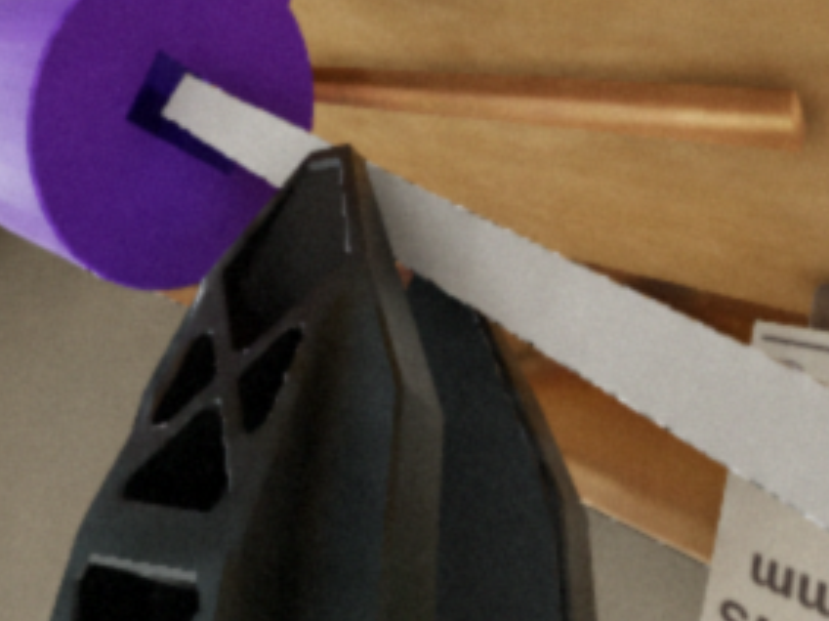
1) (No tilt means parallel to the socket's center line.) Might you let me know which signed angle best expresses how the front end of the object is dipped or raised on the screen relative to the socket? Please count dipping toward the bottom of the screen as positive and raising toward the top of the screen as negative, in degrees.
-11°

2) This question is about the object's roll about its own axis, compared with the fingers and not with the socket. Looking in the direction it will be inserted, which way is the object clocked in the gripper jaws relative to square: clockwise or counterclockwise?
Counterclockwise

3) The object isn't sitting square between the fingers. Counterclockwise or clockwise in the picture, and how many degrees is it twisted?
Counterclockwise, 7°

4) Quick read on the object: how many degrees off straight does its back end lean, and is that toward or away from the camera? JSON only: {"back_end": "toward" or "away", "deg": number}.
{"back_end": "toward", "deg": 6}

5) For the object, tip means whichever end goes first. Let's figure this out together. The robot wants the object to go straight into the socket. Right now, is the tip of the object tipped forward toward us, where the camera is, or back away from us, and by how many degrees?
Back away from us, 6 degrees.
